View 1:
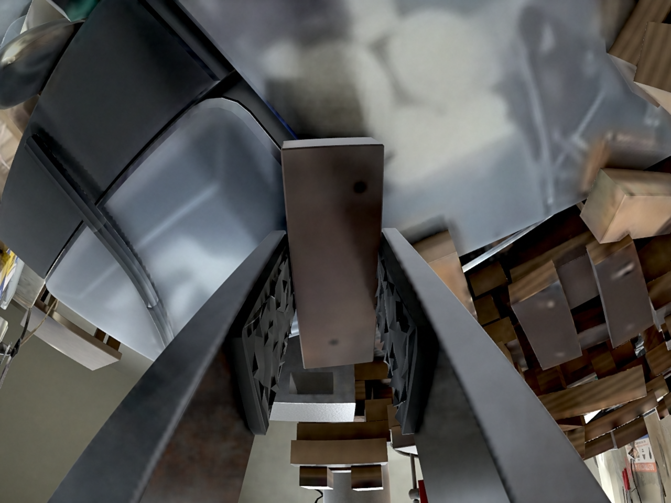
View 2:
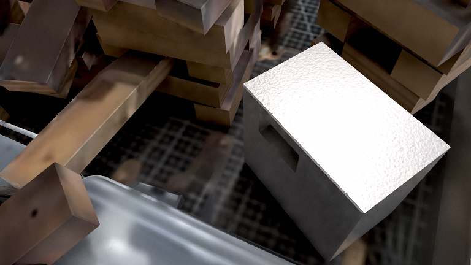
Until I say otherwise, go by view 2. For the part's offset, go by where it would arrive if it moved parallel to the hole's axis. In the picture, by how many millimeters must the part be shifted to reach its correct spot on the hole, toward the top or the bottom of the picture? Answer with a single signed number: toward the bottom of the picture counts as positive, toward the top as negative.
+20.2 mm
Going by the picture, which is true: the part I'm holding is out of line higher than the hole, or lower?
higher
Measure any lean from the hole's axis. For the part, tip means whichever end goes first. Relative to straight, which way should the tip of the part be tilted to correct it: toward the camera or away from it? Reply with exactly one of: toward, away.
away
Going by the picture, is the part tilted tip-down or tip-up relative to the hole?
tip-up
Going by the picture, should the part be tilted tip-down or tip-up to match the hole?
tip-down
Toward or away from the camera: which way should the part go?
Away from the camera
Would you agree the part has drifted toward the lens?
Yes
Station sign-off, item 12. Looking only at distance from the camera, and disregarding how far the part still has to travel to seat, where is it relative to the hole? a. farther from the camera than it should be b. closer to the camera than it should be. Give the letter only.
b
